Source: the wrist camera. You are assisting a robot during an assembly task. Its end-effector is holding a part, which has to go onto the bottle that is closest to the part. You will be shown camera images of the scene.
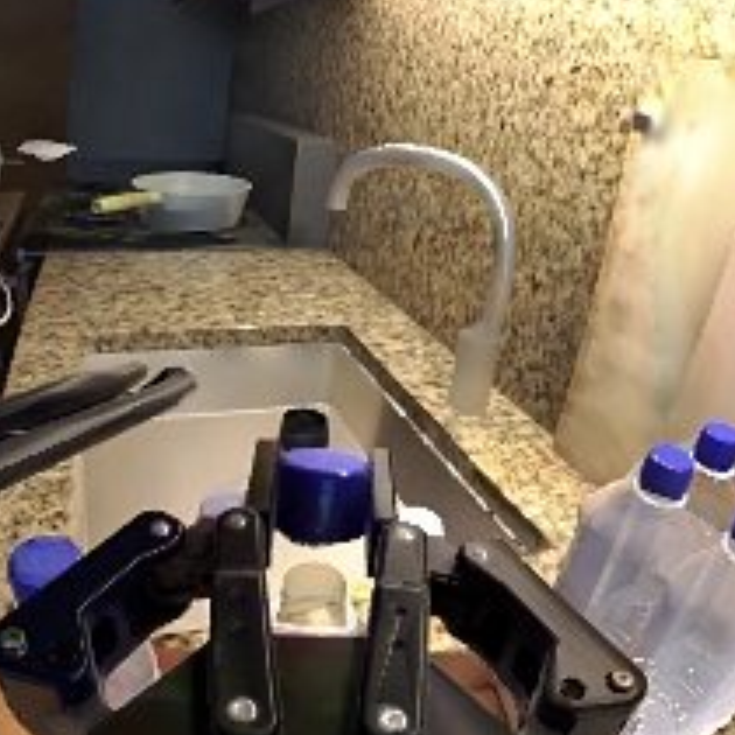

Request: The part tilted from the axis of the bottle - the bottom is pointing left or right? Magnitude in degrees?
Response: 0 degrees
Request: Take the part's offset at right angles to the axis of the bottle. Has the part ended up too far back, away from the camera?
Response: No
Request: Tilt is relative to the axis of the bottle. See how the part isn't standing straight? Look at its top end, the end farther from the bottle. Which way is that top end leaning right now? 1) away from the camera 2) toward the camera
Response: 1
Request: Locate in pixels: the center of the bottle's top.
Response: [314, 583]
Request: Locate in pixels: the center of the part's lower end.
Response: [318, 526]
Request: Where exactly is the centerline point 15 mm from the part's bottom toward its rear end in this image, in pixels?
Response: [323, 480]
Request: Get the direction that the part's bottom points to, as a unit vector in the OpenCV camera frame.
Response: [-0.11, 0.99, -0.01]
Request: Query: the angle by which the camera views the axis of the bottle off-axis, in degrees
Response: 44
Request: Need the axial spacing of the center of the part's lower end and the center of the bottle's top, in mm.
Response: 37
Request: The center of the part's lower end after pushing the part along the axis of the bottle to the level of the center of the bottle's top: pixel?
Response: [312, 606]
